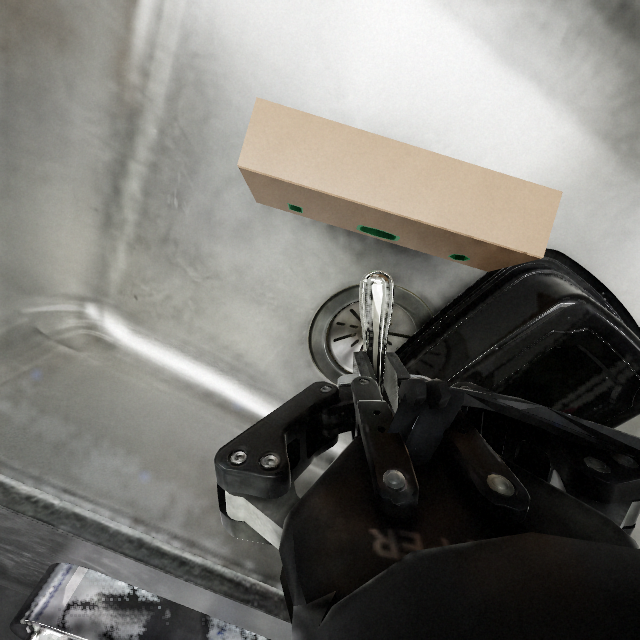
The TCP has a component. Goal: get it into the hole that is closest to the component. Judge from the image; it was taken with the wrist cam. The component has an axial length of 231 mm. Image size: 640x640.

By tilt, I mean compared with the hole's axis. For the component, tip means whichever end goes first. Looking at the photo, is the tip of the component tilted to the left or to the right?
To the left.
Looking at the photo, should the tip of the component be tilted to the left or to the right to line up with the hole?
To the right.
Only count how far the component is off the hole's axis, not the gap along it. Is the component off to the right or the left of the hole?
It's off to the right.
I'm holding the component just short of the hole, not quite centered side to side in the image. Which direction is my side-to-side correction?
Leftward.
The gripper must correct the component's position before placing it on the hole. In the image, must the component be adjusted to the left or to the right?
To the left
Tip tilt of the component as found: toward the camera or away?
As found, the tip is tilted 8° toward the camera.
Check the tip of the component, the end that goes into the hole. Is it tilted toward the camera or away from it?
Toward the camera
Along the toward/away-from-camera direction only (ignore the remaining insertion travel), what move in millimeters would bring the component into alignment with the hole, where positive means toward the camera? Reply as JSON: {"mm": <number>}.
{"mm": 4}
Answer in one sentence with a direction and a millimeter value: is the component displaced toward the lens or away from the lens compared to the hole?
It is displaced 4 mm away from the lens.
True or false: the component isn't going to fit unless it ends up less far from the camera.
True
